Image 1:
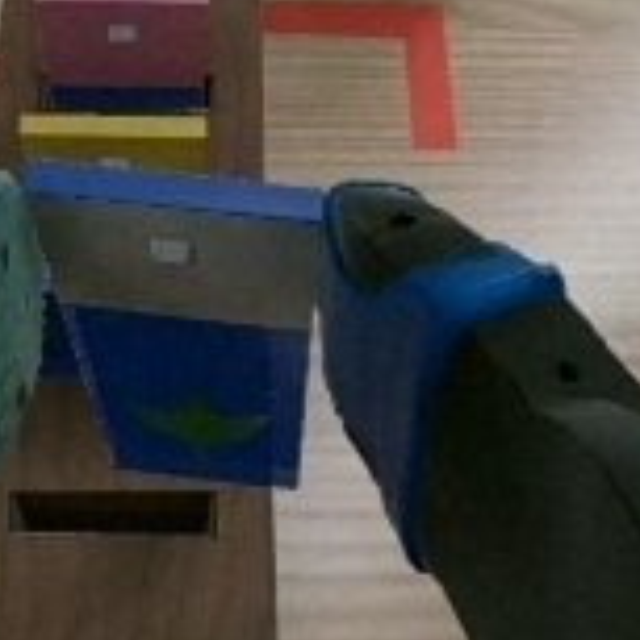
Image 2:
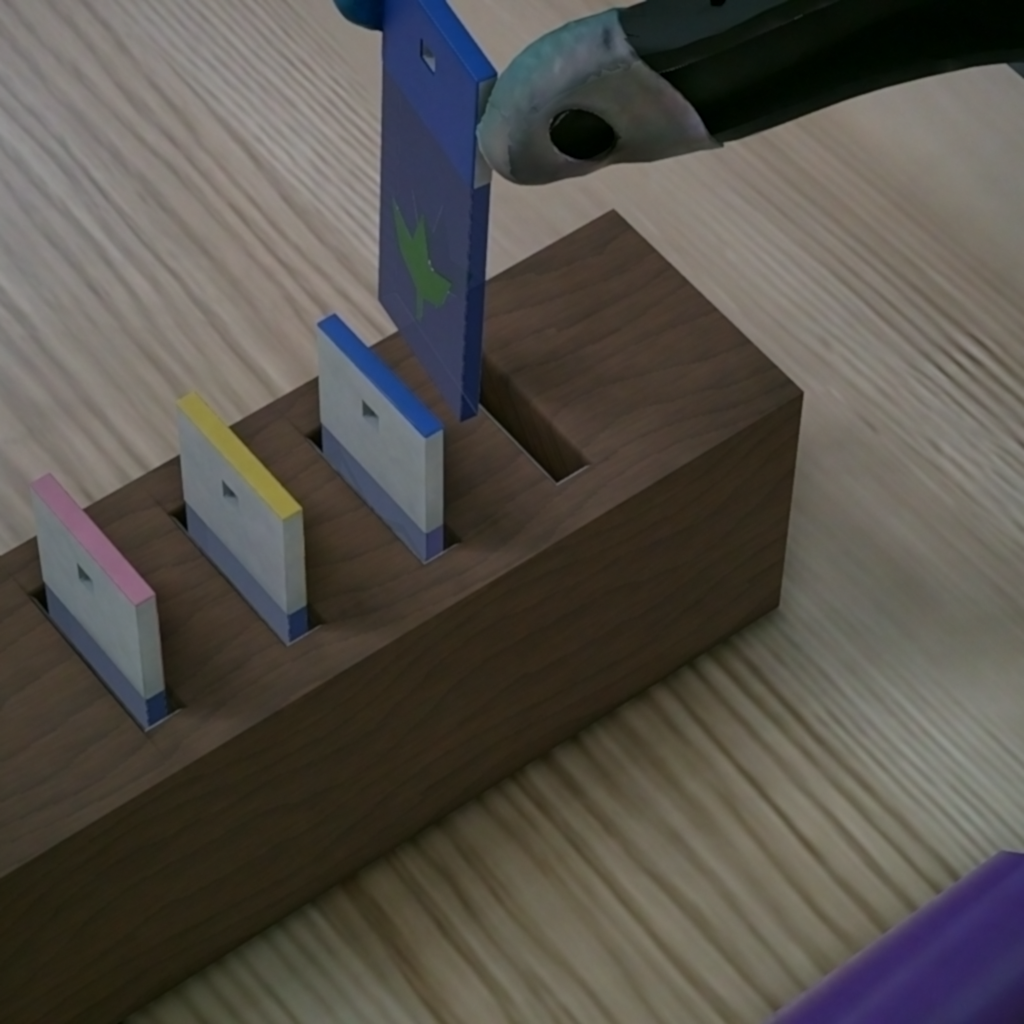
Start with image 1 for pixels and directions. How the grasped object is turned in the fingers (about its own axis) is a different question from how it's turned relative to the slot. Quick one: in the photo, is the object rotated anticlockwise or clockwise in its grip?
It's rotated clockwise in its grip.
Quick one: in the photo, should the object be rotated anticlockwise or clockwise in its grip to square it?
It should be rotated anticlockwise in its grip.
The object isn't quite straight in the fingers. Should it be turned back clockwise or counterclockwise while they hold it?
It should be turned back counterclockwise, 7 degrees.
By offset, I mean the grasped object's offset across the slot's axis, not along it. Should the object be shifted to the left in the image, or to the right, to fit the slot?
It should be shifted to the left.
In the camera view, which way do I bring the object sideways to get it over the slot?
To the left
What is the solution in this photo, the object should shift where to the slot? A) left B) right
A
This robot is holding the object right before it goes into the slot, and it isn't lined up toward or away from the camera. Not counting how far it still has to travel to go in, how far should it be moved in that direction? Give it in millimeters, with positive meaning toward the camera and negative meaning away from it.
+4.6 mm
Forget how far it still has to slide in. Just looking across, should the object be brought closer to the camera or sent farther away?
closer
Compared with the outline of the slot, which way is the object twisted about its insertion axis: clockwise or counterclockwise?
It's twisted clockwise.
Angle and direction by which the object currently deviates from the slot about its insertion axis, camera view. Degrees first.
8° clockwise
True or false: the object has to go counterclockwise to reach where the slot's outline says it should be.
True.
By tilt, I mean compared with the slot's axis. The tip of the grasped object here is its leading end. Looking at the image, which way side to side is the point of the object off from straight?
Right
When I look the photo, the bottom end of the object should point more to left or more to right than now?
left
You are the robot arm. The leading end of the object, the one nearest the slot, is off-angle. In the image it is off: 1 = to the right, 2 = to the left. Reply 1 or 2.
1
